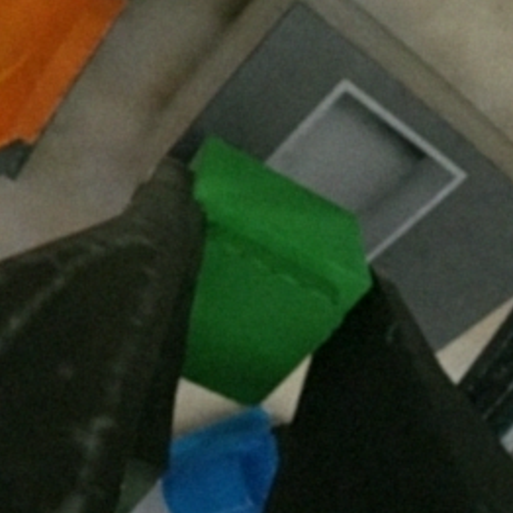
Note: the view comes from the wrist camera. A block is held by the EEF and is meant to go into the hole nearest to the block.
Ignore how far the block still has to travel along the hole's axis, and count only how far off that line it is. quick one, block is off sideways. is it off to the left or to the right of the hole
to the left
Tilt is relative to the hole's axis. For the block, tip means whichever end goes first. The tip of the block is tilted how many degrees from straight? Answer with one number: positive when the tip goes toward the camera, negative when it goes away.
-5°
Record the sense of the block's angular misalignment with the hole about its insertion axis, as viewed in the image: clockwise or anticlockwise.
anticlockwise
